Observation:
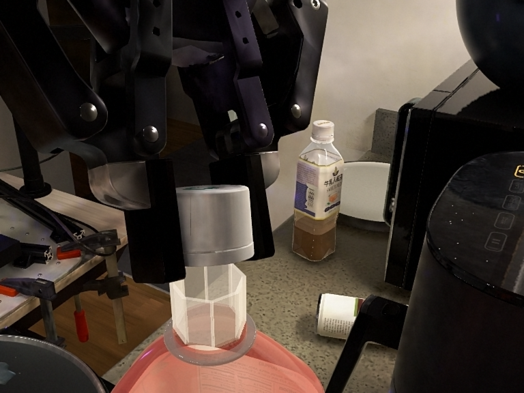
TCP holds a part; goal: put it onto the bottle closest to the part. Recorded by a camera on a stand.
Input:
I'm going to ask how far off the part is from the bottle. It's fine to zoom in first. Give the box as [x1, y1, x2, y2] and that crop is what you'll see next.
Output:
[100, 160, 310, 370]
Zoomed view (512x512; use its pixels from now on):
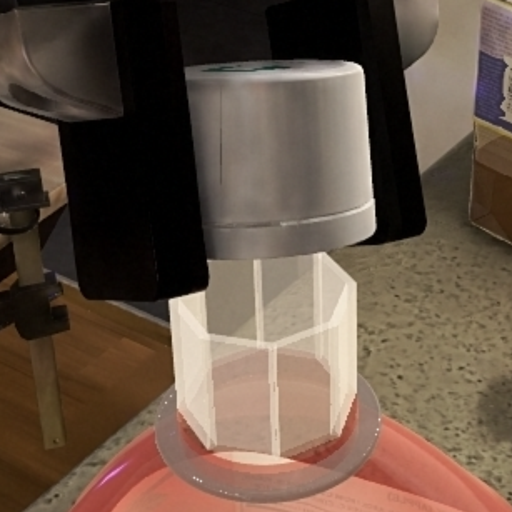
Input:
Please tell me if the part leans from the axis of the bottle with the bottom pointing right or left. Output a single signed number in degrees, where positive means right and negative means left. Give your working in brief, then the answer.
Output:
Bottom at [260, 235]
20 mm back along its center line: [252, 90]
If it were straight, that would be at [257, 107]
The difference has a component of 4.7 px left
At about 7.56 px/mm, that's 4.7 / 7.56 = 0.6 mm
Its tail end leans asin(0.6 / 20) = 2° that way, so its bottom points right
Answer: 2
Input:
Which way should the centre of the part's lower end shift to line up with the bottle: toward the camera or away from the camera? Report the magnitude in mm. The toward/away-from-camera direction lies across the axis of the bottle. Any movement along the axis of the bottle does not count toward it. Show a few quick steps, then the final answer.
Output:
Bottom at [260, 235], bottle at [262, 290]
Gap along the axis ≈ 9.4 mm
Pushed straight on, it lands at [262, 291]
Its miss has a component of 1.0 px toward the camera
Scale that way ≈ 4.22 px/mm
Offset = 1.0 / 4.22 = 0.2 mm
Answer: away, 0.2 mm
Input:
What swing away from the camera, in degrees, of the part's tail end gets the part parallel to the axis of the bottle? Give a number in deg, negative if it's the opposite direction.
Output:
-22
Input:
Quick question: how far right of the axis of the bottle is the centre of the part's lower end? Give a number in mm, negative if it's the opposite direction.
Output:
-0.1
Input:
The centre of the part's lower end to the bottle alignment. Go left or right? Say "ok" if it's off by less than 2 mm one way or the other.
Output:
ok
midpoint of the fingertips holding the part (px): [261, 271]
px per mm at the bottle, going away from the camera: 4.2
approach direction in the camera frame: [-0.02, 0.89, 0.46]
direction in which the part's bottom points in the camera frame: [0.05, 0.99, 0.10]
